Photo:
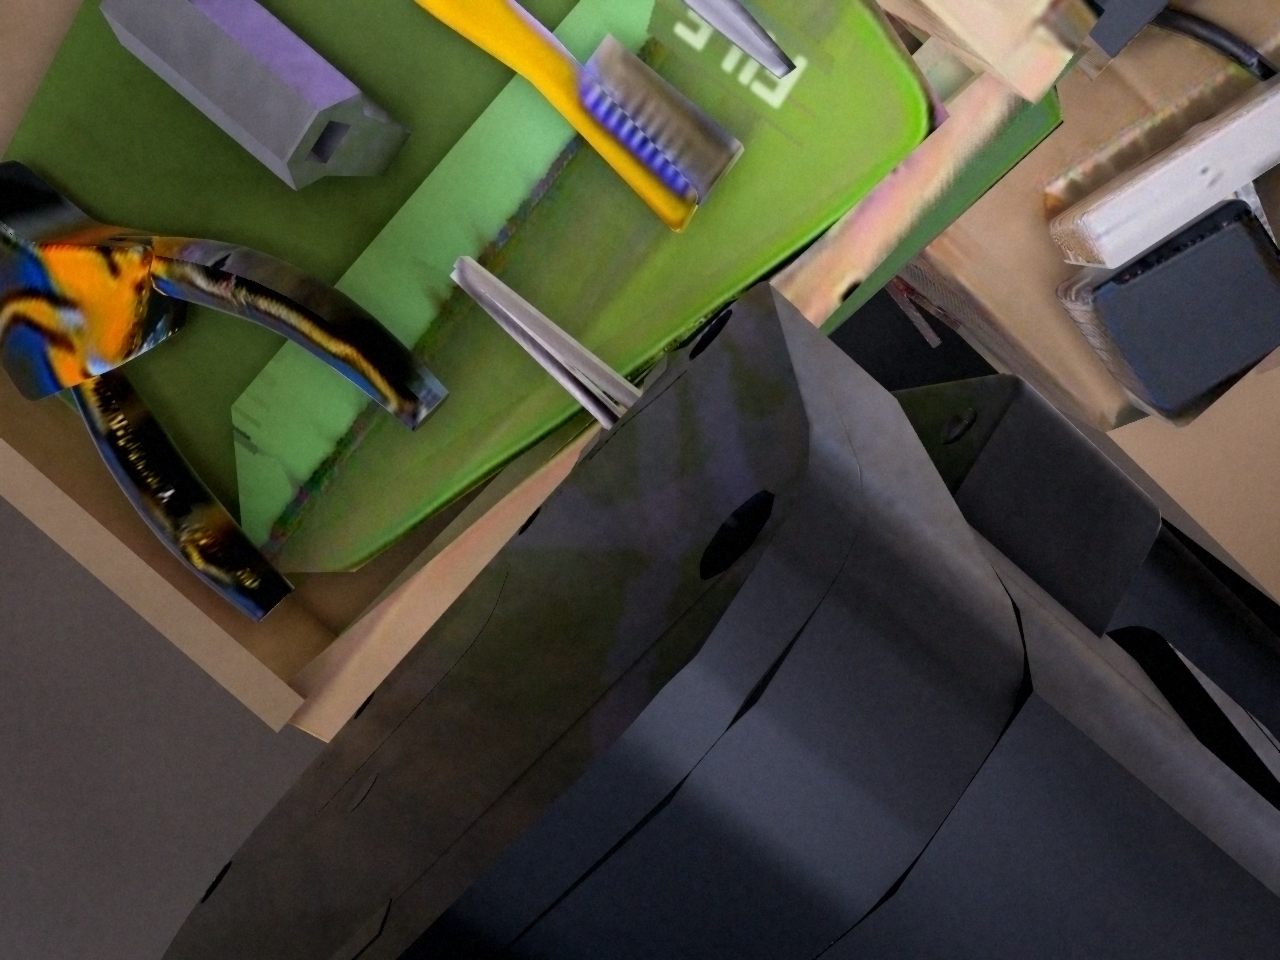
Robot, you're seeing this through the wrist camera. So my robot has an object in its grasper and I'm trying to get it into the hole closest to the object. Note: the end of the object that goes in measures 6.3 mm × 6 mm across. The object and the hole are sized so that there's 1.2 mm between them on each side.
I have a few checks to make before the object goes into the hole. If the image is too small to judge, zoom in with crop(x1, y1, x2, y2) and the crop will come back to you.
crop(120, 40, 590, 510)
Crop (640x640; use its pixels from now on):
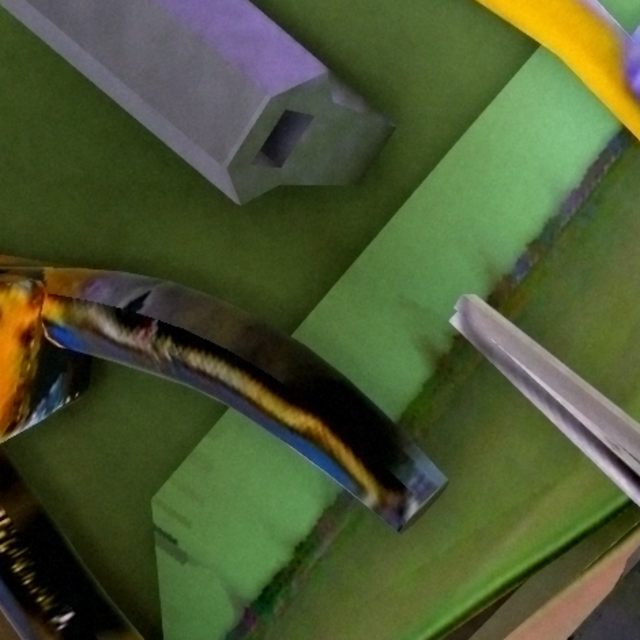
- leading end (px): (460, 305)
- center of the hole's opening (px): (283, 139)
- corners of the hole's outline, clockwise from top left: (285, 109), (314, 115), (280, 168), (250, 164)
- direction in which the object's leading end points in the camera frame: [-0.76, -0.65, -0.05]
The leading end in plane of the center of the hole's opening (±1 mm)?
no
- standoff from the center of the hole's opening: 34.4 mm
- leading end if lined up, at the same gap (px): (482, 307)
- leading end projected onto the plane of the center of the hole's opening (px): (250, 127)
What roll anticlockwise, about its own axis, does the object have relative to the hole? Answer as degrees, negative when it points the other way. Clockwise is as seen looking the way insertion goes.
-4
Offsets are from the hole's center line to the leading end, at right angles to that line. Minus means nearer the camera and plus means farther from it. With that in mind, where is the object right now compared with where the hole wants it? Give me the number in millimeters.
-9.6 mm
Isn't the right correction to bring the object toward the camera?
No
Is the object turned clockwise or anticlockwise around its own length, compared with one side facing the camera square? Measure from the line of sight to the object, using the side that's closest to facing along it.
anticlockwise
